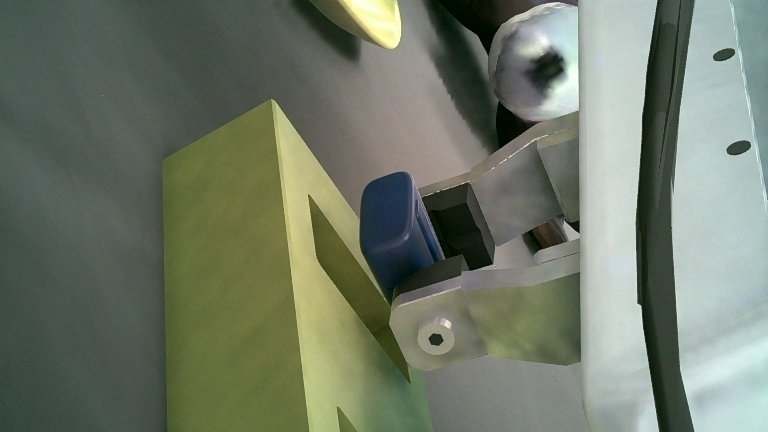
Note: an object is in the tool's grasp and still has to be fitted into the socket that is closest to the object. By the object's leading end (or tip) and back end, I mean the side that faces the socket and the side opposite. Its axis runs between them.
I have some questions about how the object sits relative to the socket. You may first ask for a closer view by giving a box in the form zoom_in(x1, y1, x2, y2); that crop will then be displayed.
zoom_in(220, 52, 600, 432)
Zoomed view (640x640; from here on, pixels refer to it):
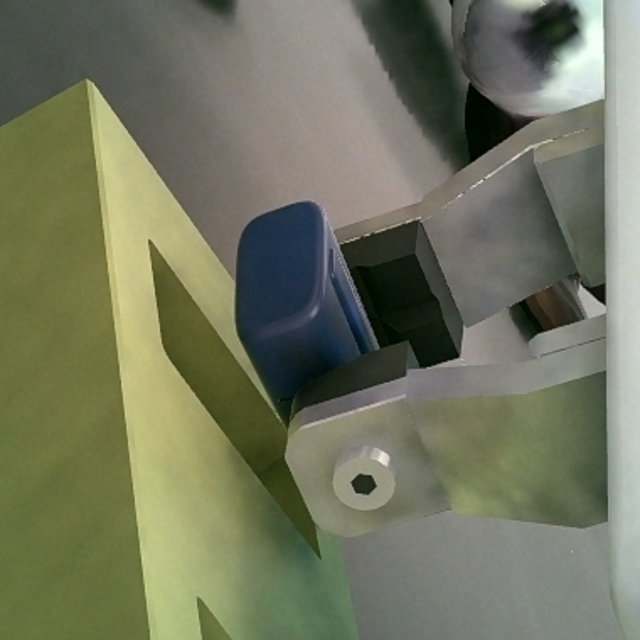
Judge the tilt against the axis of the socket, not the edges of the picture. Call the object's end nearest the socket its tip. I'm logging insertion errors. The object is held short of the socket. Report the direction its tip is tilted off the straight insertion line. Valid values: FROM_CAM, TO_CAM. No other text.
FROM_CAM
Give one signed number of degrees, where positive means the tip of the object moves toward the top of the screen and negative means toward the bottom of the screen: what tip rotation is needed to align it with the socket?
-13
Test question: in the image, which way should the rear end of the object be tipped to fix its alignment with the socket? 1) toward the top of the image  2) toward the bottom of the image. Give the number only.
1
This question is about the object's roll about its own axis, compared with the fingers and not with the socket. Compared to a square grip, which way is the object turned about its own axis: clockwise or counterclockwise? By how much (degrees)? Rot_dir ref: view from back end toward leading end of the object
counterclockwise, 13°
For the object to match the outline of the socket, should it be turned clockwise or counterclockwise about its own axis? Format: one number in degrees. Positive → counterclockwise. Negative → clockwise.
-6
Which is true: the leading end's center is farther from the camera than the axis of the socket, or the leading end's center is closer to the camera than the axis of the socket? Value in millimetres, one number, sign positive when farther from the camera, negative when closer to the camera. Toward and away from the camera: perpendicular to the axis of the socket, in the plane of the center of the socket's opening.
0
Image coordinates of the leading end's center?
(280, 378)
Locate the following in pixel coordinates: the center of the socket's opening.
(234, 401)
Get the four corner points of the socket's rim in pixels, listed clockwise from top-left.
(147, 234), (300, 446), (323, 568), (162, 350)
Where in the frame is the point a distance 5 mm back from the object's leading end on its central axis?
(315, 369)
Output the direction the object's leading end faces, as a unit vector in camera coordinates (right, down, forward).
[-0.94, 0.25, 0.24]
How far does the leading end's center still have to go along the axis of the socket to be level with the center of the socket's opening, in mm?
7 mm
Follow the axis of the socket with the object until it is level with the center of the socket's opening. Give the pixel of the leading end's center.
(235, 402)
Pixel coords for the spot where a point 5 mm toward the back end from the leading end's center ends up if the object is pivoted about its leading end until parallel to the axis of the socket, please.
(312, 361)
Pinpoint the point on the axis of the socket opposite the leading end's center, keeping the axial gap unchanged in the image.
(279, 377)
